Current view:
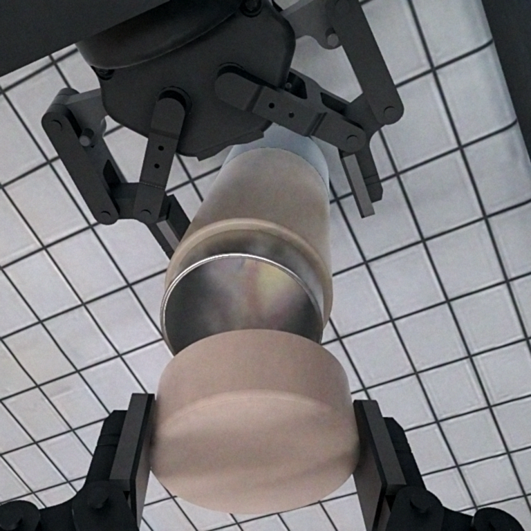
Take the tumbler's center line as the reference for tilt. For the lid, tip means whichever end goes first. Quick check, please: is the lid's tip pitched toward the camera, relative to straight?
Yes
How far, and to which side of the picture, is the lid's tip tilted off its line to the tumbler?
8.9° to the left
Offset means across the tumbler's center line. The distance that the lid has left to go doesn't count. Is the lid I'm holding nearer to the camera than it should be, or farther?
It's farther than it should be.
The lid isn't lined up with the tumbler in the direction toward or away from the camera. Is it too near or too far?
Too far
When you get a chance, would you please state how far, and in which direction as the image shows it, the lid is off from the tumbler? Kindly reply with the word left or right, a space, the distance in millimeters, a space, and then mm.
right 9 mm
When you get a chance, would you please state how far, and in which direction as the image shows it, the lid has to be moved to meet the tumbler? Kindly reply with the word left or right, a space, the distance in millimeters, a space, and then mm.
left 9 mm
